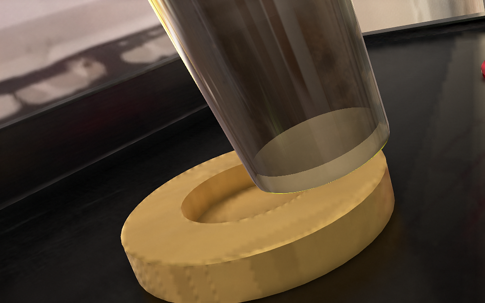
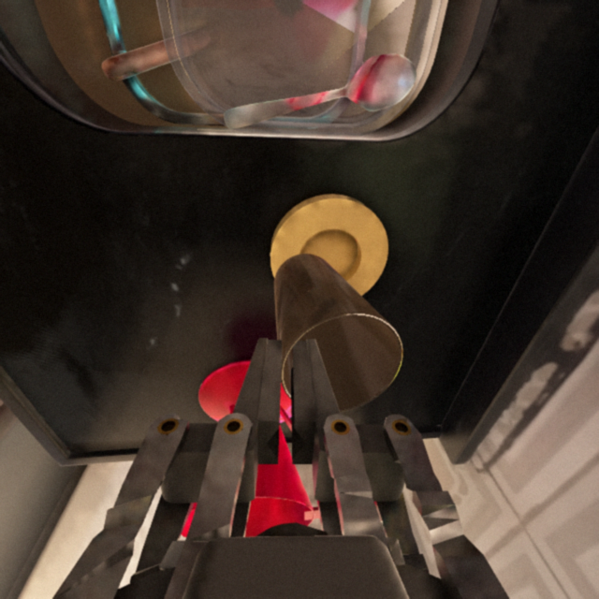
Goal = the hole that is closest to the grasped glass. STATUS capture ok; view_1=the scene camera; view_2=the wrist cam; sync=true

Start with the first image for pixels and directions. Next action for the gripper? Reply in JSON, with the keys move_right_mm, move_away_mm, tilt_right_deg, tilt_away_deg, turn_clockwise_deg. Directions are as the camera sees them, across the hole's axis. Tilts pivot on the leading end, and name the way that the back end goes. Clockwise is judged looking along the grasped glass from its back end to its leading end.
{"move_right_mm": -28.2, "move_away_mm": 4.5, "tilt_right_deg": 8, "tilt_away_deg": 1, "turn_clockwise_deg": 0}
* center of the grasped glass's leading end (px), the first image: (320, 156)
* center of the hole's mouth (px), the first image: (249, 185)
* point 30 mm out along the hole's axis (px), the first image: (224, 111)
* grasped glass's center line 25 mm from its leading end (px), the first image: (293, 94)
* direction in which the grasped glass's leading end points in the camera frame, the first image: [0.42, 0.85, 0.31]
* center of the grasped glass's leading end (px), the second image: (303, 281)
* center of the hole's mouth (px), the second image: (330, 260)
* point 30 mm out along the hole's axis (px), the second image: (337, 277)
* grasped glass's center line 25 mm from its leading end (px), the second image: (309, 294)
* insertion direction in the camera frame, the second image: [-0.09, -0.55, 0.83]
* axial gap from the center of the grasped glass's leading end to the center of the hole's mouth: 4.8 mm
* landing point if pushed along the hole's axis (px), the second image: (303, 278)
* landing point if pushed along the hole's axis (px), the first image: (324, 168)
